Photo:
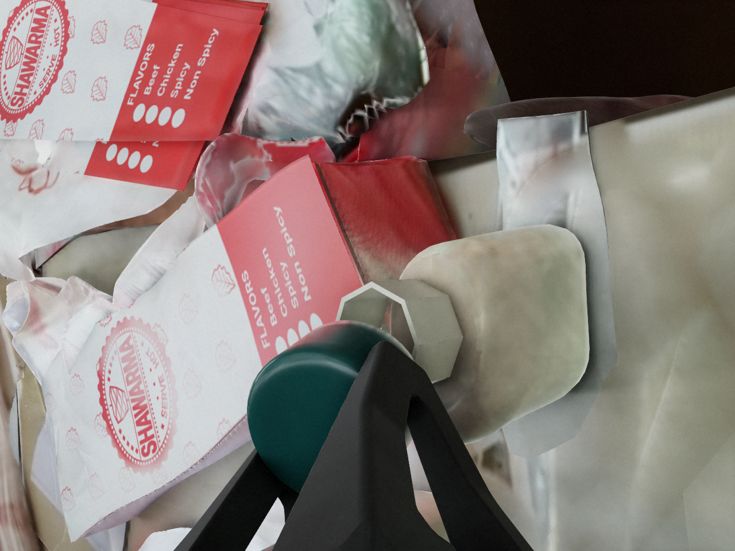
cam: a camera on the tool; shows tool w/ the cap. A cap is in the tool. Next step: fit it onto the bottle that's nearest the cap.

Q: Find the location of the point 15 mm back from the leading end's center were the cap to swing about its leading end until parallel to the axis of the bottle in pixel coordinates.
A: (308, 401)
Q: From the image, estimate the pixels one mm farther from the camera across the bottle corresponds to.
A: 2.9
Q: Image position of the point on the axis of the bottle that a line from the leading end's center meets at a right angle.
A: (341, 345)
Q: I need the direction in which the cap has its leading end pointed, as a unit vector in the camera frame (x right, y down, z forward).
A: [0.34, -0.22, 0.91]
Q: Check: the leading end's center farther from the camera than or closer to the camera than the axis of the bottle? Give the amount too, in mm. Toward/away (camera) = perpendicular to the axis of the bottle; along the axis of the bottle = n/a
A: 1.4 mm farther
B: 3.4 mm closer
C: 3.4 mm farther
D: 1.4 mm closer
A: D
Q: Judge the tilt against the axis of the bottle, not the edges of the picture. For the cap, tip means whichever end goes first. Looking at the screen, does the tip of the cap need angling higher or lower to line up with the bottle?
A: Lower
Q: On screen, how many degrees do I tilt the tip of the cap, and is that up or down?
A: 15°, down
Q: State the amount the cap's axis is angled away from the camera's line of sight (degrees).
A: 31
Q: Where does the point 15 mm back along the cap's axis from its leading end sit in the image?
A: (330, 416)
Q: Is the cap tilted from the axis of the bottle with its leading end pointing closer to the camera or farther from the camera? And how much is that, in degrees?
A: 19° farther
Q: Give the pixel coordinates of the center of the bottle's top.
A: (372, 340)
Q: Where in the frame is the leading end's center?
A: (354, 391)
